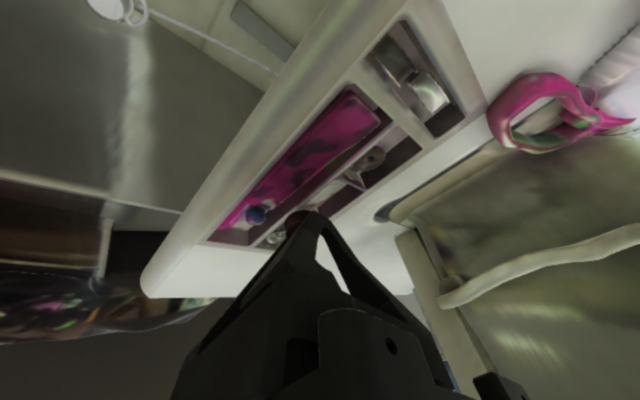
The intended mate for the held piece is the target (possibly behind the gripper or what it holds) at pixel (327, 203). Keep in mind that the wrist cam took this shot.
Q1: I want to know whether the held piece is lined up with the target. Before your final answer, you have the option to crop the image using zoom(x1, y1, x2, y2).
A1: zoom(150, 60, 410, 320)
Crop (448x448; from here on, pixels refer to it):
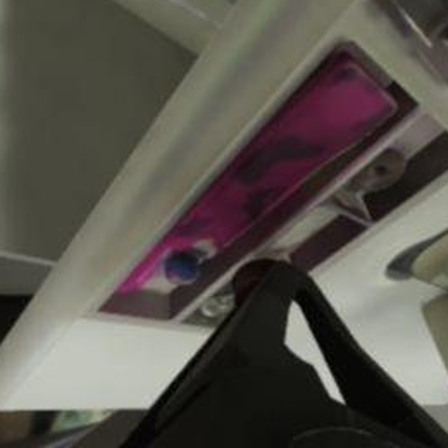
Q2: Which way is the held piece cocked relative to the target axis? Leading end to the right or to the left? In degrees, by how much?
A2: 2° left
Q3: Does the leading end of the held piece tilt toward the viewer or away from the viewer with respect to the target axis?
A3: away
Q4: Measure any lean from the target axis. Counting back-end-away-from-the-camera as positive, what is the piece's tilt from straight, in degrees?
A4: -12 degrees
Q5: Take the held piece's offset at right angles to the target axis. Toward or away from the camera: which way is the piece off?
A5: Toward the camera
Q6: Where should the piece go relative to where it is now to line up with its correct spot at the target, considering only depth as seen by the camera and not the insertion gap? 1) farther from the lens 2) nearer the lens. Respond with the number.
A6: 1
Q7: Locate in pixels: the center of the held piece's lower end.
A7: [260, 279]
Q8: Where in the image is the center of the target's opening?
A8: [306, 247]
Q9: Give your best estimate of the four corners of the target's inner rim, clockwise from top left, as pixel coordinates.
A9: [244, 267], [320, 203], [369, 227], [295, 281]
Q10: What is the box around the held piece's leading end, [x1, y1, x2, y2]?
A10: [231, 258, 288, 298]
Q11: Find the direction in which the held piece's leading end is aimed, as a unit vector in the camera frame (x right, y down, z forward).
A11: [-0.21, -0.66, 0.72]
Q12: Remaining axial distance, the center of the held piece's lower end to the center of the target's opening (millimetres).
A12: 15.5 mm
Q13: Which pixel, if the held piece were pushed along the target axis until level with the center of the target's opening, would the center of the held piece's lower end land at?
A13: [253, 244]
